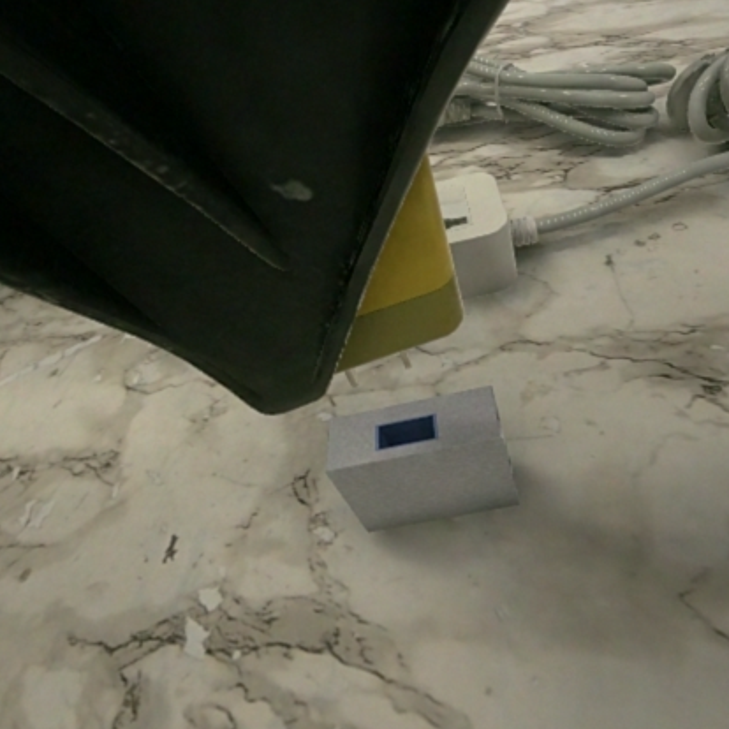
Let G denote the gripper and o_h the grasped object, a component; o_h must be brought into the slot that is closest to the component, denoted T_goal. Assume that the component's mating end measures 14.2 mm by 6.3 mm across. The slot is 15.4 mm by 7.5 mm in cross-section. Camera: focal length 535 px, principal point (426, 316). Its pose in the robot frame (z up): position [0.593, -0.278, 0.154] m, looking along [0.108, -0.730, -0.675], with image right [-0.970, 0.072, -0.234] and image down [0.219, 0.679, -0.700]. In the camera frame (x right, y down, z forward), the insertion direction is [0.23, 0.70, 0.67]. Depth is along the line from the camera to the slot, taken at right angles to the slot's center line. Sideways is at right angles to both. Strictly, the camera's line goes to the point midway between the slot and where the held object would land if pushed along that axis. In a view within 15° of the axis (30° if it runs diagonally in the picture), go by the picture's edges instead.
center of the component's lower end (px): (381, 372)
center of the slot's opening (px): (406, 432)
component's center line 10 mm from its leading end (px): (369, 343)
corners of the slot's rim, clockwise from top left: (378, 426), (432, 414), (435, 438), (378, 449)
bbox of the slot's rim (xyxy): [378, 414, 435, 449]
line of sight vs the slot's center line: 37 degrees
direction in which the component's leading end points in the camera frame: [0.21, 0.70, 0.69]
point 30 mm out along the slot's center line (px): (372, 359)
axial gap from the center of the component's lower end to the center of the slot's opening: 26.7 mm
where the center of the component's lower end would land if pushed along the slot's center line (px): (410, 436)
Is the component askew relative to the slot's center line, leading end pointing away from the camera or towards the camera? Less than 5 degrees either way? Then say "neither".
neither
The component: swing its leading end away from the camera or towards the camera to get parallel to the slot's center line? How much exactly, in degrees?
1 degree towards
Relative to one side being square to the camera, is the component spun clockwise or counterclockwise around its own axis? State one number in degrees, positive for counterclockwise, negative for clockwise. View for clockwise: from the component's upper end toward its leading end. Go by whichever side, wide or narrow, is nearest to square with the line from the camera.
-7
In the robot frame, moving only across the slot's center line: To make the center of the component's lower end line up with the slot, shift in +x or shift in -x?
+x
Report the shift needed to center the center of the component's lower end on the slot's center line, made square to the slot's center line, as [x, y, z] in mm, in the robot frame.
[1.2, -1.5, 0.0]
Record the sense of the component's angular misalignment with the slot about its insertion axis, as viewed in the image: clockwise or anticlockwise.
anticlockwise
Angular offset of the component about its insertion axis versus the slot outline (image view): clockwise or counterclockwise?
counterclockwise
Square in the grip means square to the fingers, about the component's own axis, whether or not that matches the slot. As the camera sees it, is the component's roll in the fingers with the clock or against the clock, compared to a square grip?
against the clock
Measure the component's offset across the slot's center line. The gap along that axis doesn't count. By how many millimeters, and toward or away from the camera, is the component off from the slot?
1.8 mm toward the camera.
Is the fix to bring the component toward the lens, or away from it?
Away from the lens, 1.8 mm.
